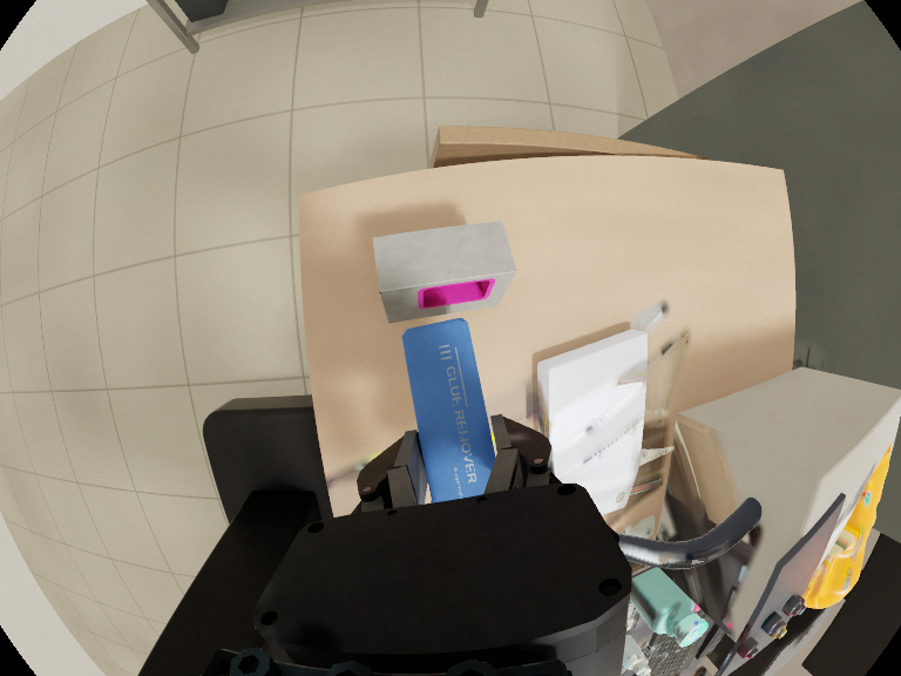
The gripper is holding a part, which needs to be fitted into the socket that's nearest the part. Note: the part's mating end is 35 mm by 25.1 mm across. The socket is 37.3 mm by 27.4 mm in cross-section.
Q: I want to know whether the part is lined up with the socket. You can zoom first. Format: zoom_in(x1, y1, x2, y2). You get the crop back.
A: zoom_in(290, 270, 590, 570)
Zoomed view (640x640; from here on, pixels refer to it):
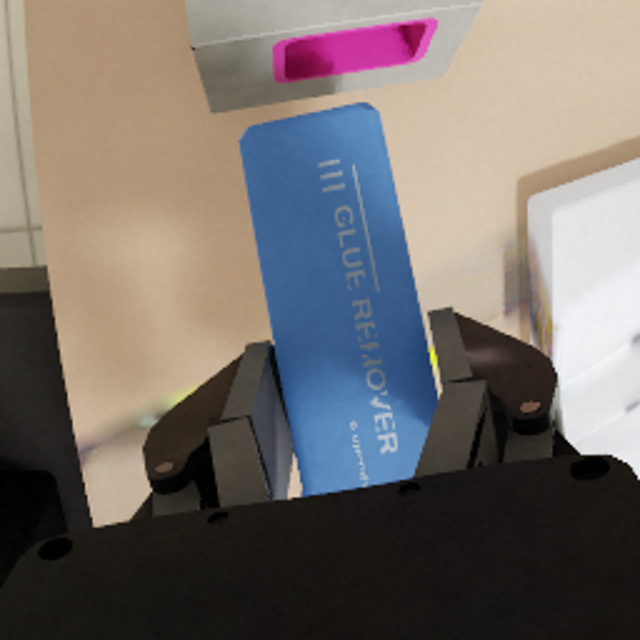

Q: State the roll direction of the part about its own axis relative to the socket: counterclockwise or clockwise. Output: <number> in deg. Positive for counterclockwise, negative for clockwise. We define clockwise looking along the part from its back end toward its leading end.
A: 9.8

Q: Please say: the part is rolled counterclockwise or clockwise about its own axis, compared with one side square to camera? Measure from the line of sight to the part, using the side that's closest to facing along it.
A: counterclockwise

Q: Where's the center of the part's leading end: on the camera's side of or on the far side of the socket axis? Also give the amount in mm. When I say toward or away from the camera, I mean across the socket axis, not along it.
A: 5.3 mm to the camera's side

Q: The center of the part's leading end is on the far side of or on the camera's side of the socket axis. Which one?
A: camera's side

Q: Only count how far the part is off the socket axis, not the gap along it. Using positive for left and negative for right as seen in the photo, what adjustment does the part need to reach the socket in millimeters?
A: -14.3 mm
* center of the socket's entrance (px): [353, 52]
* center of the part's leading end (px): [311, 124]
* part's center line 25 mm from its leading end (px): [329, 220]
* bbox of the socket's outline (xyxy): [284, 21, 429, 80]
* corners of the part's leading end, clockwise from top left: [238, 127], [372, 98], [377, 122], [257, 148]
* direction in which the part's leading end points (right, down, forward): [-0.19, -0.95, 0.24]
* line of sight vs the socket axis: 68.8°
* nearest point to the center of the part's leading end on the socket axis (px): [367, 119]
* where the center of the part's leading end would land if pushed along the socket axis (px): [298, 55]
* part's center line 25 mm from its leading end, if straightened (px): [329, 220]
